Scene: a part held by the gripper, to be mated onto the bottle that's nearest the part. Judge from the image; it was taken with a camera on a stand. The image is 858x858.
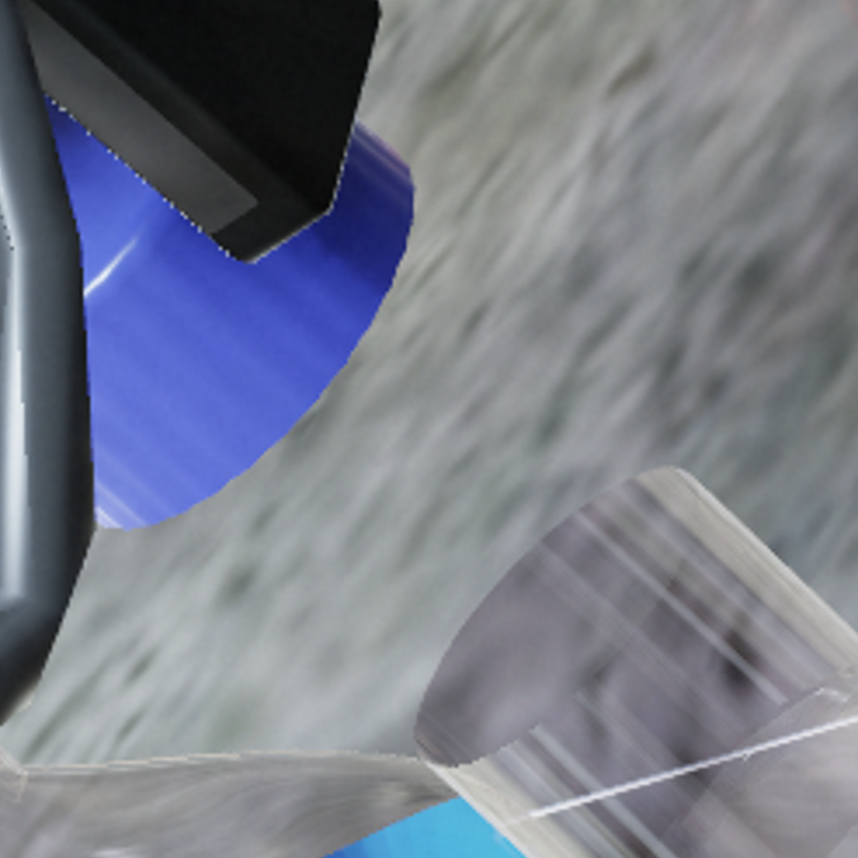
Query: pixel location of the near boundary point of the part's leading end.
[316, 401]
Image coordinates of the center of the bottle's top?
[557, 615]
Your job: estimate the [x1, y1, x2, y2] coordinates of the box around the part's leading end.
[75, 142, 415, 529]
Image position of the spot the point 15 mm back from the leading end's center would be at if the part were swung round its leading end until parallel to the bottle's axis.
[81, 182]
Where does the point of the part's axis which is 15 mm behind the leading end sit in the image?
[78, 197]
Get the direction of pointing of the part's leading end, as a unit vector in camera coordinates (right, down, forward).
[0.71, 0.58, 0.40]
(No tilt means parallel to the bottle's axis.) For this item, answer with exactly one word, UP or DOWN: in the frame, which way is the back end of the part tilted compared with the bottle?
DOWN
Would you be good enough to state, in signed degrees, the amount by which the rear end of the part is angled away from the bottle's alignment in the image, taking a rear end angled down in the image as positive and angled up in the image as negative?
+3°
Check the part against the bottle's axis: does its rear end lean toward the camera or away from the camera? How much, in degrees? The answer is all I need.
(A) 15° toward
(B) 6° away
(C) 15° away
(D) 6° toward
D
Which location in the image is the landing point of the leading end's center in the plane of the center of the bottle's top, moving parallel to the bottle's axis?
[550, 624]
